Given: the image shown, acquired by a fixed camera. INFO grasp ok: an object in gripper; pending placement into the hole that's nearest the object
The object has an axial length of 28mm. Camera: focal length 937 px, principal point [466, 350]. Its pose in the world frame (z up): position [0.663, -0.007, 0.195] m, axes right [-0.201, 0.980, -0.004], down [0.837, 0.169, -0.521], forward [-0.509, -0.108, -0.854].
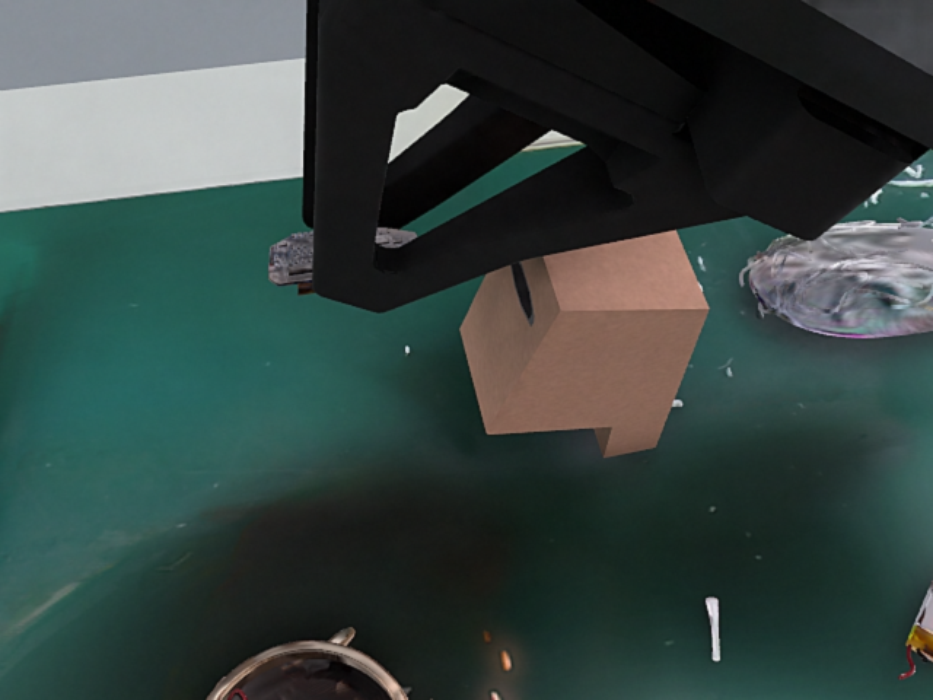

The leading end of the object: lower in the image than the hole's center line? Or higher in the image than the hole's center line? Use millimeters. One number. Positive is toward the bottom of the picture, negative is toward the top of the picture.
-7.6
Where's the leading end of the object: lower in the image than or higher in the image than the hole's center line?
higher
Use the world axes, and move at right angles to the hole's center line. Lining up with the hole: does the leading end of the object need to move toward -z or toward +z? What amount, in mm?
4.0 mm +z
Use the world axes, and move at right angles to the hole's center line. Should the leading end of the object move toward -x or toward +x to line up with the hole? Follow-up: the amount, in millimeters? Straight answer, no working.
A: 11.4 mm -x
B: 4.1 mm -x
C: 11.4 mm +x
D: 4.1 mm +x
C
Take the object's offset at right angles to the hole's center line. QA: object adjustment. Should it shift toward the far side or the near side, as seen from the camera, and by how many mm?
Near side, 11.4 mm
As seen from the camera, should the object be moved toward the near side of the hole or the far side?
near
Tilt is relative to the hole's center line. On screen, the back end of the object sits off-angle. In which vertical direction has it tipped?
Down
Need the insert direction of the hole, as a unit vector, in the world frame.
[-0.39, 0.87, -0.29]
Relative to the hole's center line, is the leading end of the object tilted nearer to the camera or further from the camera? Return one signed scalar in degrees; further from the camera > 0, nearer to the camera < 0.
-9.3
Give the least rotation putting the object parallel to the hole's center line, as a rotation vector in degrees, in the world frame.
[-11, -5, -1]
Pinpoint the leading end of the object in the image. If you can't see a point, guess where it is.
[419, 242]
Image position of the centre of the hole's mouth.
[520, 283]
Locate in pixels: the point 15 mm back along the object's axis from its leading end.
[339, 253]
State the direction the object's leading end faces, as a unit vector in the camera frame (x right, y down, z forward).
[0.97, -0.16, 0.18]
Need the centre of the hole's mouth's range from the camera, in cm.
17.2 cm
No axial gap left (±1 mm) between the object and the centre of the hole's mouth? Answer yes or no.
no
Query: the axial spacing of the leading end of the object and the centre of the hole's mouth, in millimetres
15.8
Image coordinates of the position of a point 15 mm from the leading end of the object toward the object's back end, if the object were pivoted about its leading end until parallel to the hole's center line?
[340, 241]
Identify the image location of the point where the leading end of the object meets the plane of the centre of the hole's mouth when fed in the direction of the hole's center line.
[497, 243]
